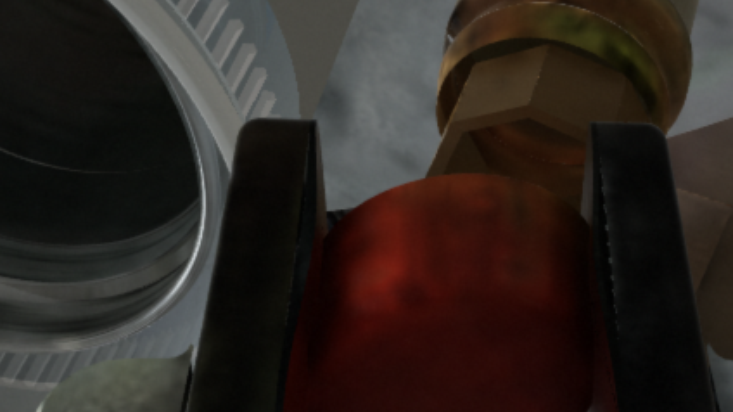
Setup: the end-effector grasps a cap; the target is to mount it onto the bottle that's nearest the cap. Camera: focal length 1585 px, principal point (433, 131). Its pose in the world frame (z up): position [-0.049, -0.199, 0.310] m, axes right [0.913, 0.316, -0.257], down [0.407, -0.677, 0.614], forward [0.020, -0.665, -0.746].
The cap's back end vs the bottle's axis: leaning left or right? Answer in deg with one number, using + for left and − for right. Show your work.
Leading end at (453, 276)
10 mm back along its center line: (455, 361)
If it were straight, that would be at (423, 358)
The difference has a component of 32.0 px right
At about 12.06 px/mm, that's 32.0 / 12.06 = 2.7 mm
Its back end leans asin(2.7 / 10) = 16° that way, so its leading end points left
So: -16
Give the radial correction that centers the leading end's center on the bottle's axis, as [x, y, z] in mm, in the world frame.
[4.6, -1.6, 0.0]
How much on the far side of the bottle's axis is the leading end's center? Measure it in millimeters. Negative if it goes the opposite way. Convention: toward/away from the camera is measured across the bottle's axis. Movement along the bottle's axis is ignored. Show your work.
Leading end at (453, 276), bottle at (532, 192)
Gap along the axis ≈ 15.8 mm
Pushed straight on, it lands at (494, 162)
Its miss has a component of 16.3 px closer to the camera
Scale that way ≈ 7.75 px/mm
Offset = 16.3 / 7.75 = 2.1 mm
So: -2.1
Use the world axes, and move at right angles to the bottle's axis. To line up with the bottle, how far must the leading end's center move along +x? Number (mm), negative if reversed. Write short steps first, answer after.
Move right ≈ 4.4 mm, along [0.99, 0.12, 0.00]
Move farther from the camera ≈ 2.1 mm, along [0.12, -0.99, 0.00]
x: 4.4 × 0.99 + 2.1 × 0.12 = 4.6 mm
So: 4.6
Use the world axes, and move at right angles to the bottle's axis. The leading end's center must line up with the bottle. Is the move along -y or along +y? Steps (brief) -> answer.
Move right ≈ 4.4 mm, along [0.99, 0.12, 0.00]
Move farther from the camera ≈ 2.1 mm, along [0.12, -0.99, 0.00]
y: 4.4 × 0.12 + 2.1 × -0.99 = -1.6 mm
So: -y
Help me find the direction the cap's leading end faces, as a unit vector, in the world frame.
[-0.26, -0.08, -0.96]
